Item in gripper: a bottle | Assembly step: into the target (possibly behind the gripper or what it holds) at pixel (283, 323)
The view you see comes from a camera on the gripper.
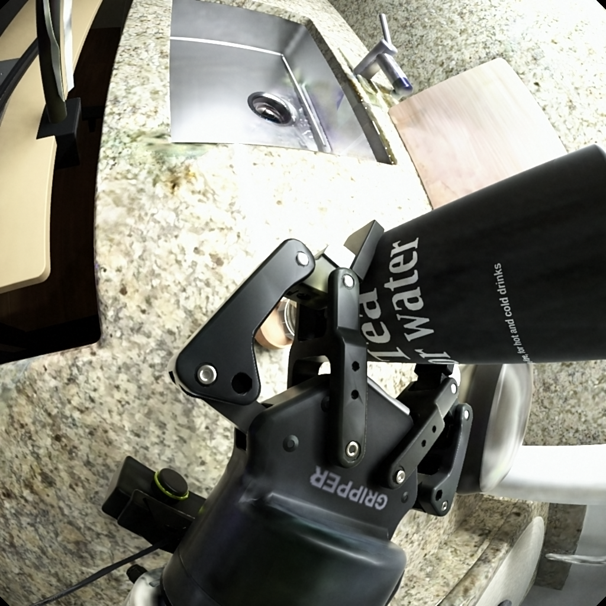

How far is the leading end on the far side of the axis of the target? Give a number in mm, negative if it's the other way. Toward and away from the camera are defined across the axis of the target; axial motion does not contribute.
0.7
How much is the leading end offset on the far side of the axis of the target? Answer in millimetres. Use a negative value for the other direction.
0.7
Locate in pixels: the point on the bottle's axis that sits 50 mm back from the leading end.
(331, 310)
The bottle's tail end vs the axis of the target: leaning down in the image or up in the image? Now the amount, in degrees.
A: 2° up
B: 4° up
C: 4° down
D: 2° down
C
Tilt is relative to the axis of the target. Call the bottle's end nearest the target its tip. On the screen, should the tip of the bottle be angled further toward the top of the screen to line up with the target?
No
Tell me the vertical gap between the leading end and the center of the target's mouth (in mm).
29.6 mm
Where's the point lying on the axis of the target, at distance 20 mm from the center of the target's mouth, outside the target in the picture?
(293, 319)
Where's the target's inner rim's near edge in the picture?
(263, 330)
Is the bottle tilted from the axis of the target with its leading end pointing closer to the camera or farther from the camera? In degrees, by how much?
farther, 3°
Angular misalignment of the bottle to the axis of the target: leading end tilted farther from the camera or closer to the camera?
farther
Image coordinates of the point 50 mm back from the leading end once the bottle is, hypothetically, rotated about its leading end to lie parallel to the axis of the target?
(332, 304)
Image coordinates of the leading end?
(298, 317)
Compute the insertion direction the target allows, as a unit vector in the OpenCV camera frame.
[-0.49, 0.22, 0.85]
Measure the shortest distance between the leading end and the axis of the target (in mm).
0.7 mm
